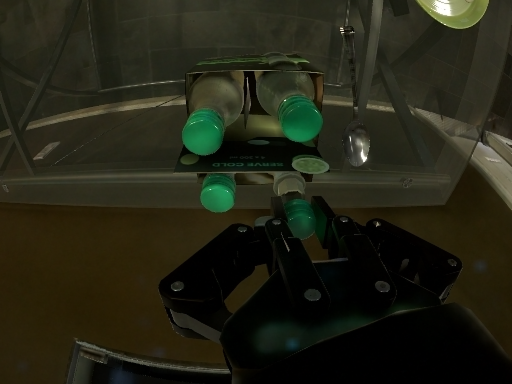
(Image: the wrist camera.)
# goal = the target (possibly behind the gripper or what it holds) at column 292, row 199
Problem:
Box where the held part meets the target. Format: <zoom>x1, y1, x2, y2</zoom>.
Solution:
<zoom>240, 150, 340, 250</zoom>
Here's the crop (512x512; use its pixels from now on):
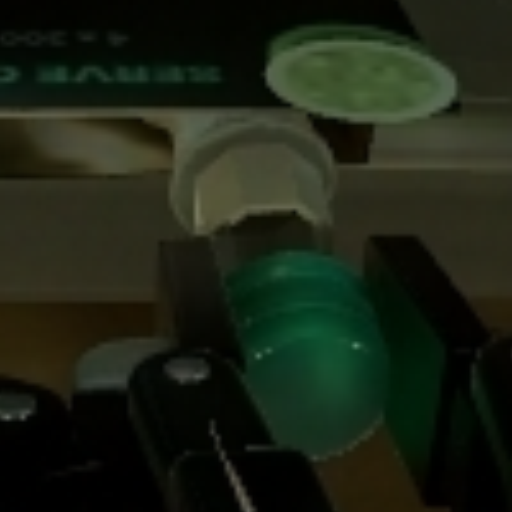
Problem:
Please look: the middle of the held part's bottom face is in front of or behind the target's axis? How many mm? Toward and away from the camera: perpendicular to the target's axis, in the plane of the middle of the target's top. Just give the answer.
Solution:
4.4 mm behind
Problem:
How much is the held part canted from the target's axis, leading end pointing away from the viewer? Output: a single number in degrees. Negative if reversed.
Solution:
+3
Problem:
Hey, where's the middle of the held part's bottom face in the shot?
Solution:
[283, 319]
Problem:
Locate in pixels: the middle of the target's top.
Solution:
[268, 254]
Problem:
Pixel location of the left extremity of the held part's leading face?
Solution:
[196, 338]
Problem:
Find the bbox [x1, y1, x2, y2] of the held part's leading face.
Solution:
[195, 249, 371, 382]
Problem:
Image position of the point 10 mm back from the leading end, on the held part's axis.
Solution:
[295, 368]
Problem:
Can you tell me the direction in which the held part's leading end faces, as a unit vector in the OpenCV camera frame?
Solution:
[-0.03, -0.60, 0.80]
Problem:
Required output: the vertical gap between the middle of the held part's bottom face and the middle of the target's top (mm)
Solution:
9.0
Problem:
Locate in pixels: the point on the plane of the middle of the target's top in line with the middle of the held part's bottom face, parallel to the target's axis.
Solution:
[274, 275]
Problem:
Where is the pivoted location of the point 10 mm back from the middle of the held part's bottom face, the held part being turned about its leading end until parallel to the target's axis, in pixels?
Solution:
[295, 371]
